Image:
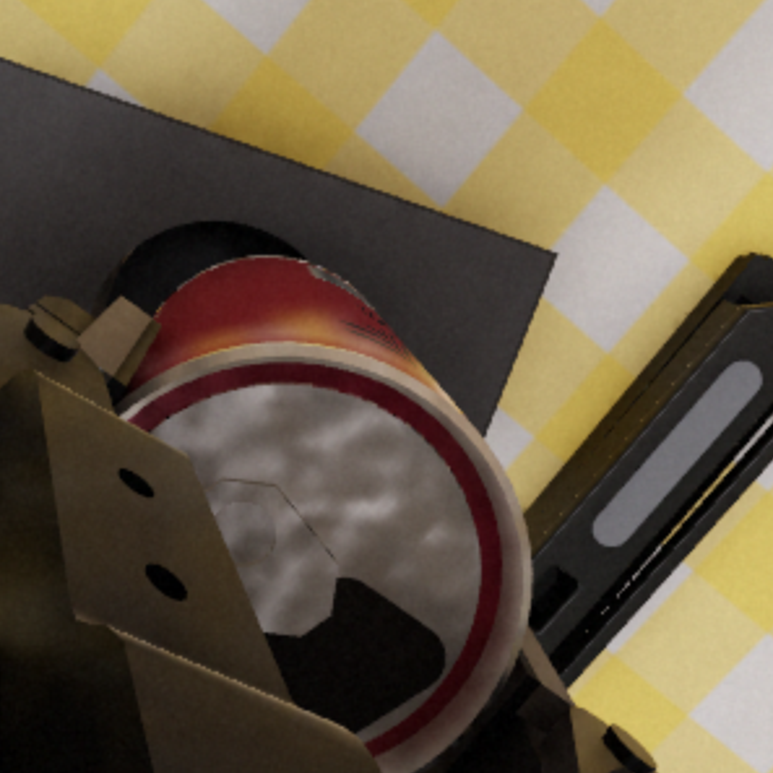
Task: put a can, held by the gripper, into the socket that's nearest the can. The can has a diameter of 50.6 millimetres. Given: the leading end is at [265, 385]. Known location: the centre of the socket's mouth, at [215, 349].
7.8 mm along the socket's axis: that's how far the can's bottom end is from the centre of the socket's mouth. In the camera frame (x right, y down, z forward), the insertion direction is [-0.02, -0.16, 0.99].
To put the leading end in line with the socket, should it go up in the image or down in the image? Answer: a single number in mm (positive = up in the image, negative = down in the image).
+5.3

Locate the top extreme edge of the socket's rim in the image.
[214, 220]

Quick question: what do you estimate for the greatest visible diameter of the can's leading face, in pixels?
261 px

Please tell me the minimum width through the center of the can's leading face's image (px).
253 px

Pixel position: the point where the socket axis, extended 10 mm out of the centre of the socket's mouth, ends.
[213, 361]

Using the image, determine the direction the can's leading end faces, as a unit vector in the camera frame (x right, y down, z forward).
[-0.02, -0.15, 0.99]

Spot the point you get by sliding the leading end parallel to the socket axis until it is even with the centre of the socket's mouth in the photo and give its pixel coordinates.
[265, 375]
